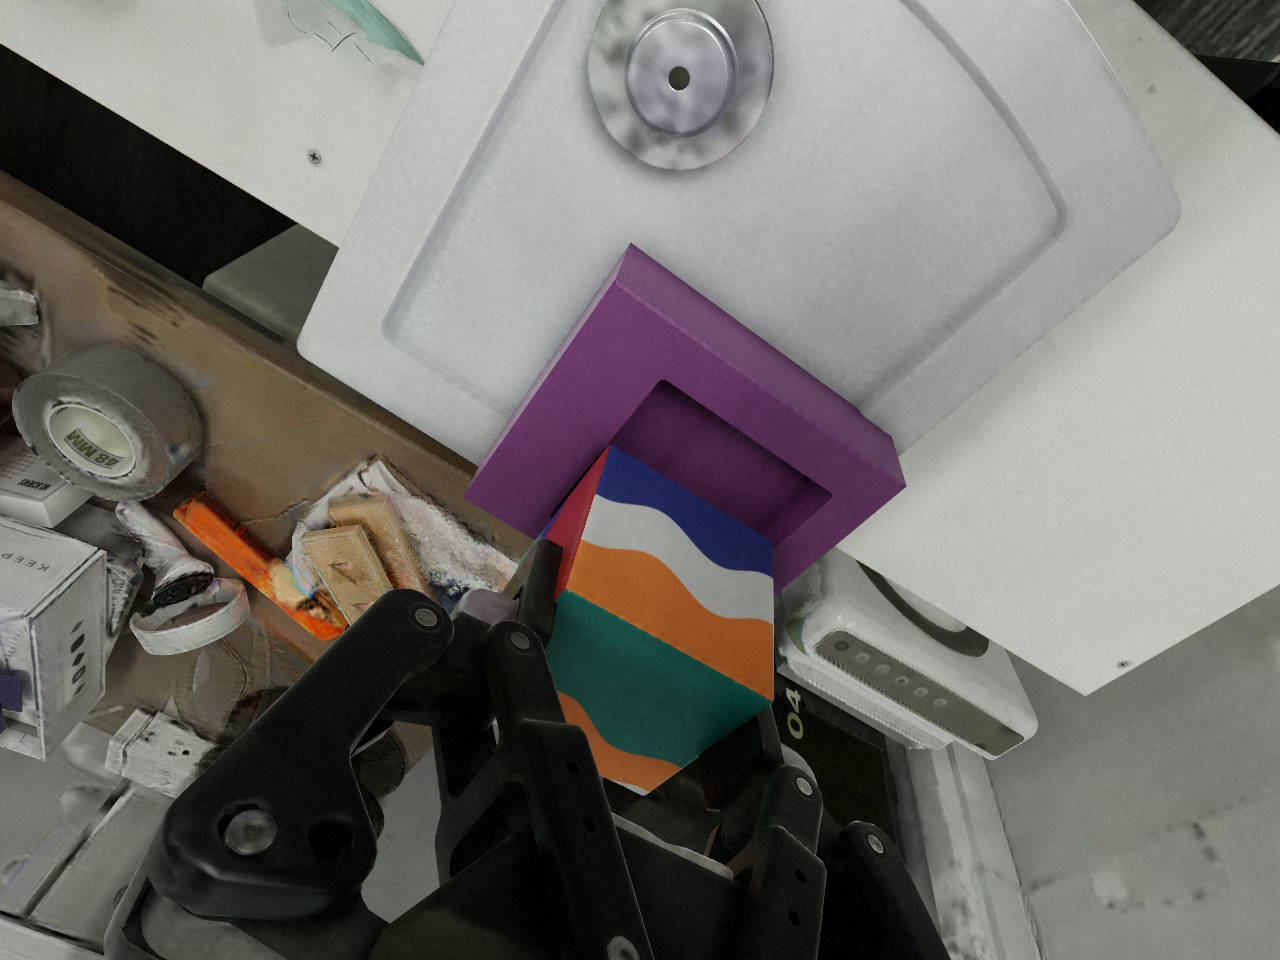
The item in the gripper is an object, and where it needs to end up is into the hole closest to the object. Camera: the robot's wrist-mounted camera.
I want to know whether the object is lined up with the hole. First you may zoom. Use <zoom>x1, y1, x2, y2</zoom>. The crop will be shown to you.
<zoom>330, 120, 930, 720</zoom>
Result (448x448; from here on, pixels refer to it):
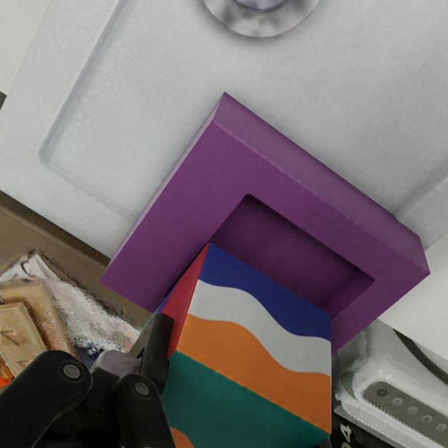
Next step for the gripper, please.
Move the object 11 mm right and 12 mm toward the camera. Then push it straight in.
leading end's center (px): [232, 321]
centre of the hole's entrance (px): [265, 288]
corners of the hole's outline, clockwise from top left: [247, 192], [376, 280], [279, 366], [162, 296]
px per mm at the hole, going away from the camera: 1.9
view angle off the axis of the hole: 37 degrees
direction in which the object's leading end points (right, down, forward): [0.14, -0.59, 0.79]
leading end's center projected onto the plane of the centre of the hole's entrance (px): [235, 306]
